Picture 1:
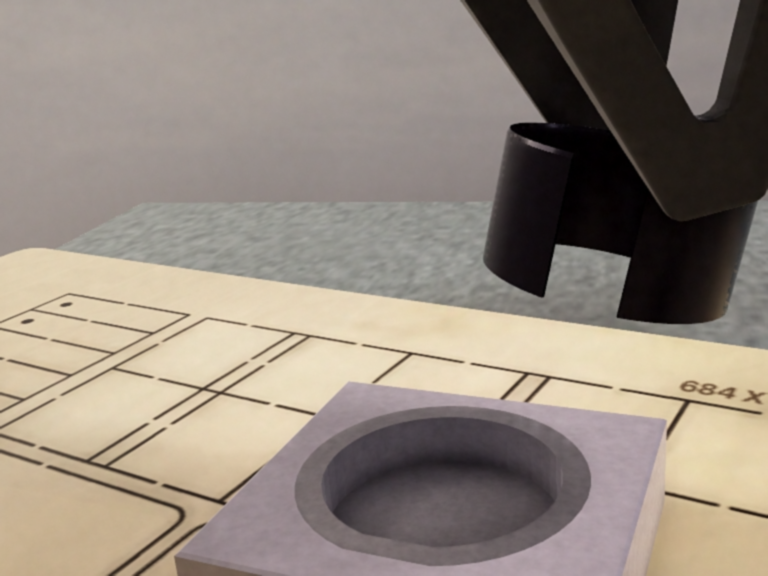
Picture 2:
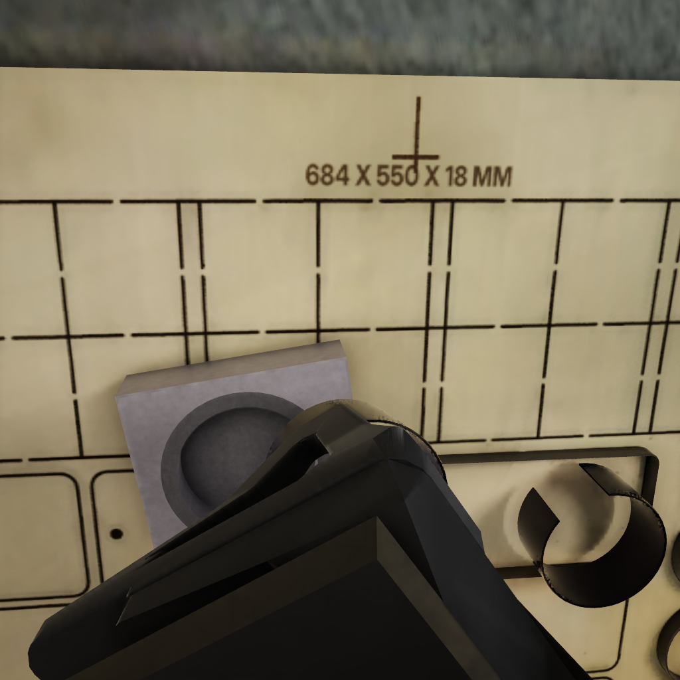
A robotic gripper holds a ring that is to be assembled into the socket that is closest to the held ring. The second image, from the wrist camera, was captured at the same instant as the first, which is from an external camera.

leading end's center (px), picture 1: (602, 278)
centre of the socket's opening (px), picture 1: (440, 474)
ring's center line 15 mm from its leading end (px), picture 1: (621, 197)
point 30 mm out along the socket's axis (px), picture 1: (431, 331)
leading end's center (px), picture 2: (340, 476)
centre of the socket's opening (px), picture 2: (248, 472)
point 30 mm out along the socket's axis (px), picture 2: (246, 520)
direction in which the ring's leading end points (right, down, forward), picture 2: [-0.29, -0.13, 0.95]
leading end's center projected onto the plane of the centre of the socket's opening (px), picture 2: (327, 421)
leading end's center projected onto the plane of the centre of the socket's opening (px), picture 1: (601, 461)
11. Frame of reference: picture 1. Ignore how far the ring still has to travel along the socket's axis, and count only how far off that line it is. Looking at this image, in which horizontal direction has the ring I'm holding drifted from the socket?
To the right.
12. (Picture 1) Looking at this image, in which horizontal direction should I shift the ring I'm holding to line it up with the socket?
To the left.
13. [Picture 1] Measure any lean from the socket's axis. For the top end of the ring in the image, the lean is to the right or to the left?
right
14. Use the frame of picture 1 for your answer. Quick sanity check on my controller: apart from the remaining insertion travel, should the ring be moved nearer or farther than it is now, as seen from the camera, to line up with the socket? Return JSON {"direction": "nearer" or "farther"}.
{"direction": "nearer"}
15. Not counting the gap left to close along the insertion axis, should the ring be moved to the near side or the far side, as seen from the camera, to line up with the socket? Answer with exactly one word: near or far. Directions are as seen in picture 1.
near
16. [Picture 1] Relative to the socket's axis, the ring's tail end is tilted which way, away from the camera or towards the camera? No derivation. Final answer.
away
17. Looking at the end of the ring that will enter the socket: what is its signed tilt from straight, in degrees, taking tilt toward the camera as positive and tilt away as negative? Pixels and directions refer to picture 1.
3°
